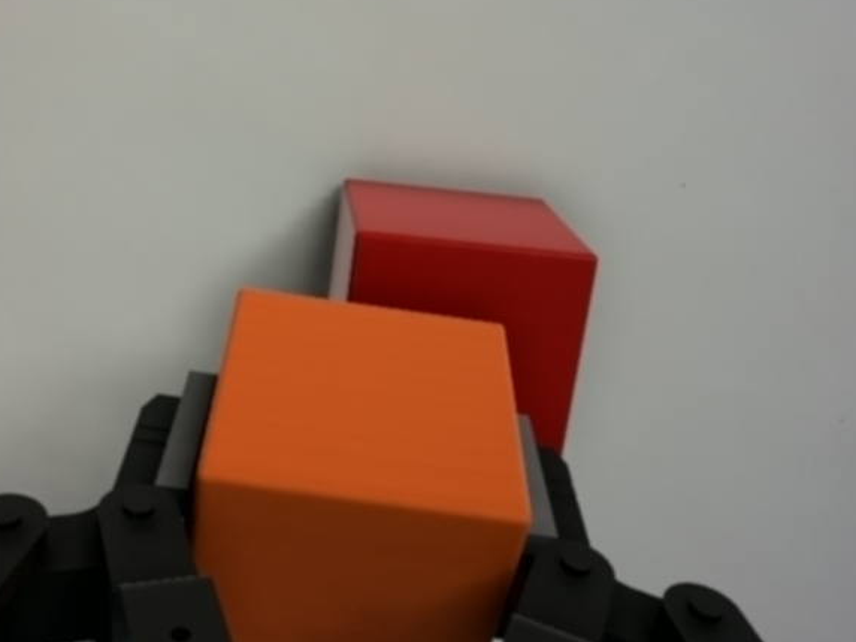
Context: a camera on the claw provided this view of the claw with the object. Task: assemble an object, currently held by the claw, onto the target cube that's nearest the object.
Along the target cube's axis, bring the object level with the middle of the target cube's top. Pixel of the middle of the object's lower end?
[349, 385]
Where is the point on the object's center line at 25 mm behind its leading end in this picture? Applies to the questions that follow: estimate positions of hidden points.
[347, 497]
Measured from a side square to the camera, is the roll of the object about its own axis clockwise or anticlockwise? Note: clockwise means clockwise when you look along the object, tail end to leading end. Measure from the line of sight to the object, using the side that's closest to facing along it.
Clockwise
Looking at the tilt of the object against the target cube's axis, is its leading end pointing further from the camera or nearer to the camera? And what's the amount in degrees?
14° nearer
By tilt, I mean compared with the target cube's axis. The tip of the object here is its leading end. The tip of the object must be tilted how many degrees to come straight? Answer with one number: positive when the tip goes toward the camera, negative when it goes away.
-14°
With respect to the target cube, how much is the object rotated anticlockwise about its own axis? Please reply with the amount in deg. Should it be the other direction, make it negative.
-1
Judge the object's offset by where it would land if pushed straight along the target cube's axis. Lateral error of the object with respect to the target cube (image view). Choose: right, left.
Left
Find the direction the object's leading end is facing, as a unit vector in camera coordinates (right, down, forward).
[0.05, -0.50, 0.87]
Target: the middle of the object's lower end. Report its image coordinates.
[352, 406]
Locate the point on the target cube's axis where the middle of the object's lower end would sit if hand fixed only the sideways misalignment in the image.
[469, 378]
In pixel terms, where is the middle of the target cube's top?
[461, 359]
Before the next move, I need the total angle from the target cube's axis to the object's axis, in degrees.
16
